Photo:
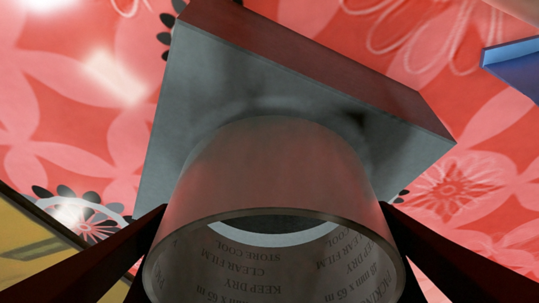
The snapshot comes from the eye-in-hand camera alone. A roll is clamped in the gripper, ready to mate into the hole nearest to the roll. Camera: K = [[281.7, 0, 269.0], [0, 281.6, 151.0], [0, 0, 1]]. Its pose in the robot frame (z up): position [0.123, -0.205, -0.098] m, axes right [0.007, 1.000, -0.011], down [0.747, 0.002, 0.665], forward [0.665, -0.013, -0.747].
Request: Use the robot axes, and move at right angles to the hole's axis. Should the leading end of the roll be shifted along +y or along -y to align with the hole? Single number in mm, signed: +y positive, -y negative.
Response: 0.1

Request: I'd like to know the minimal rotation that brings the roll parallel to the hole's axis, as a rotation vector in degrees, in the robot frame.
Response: [0, 6, 0]

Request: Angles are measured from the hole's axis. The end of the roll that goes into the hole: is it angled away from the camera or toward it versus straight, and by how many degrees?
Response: Away from the camera, 6°

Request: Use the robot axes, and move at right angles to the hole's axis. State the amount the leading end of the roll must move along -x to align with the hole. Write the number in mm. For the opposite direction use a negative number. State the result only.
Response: -7.0

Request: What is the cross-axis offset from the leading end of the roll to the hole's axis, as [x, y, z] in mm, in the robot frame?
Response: [7.0, 0.1, 0.0]

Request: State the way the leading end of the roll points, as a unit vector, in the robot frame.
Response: [0.10, 0.00, -1.00]

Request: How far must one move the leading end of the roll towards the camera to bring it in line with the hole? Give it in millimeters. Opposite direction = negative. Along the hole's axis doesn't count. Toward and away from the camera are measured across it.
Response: -7.0

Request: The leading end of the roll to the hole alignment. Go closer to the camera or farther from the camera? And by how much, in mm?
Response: 7.0 mm farther

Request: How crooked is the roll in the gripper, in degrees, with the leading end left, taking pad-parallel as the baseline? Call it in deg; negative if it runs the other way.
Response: 0
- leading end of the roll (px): [272, 195]
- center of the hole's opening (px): [273, 187]
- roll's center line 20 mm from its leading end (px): [273, 231]
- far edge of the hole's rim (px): [272, 234]
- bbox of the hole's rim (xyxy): [187, 118, 359, 233]
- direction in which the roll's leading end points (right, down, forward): [0.01, -0.59, 0.81]
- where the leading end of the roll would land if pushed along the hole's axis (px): [273, 177]
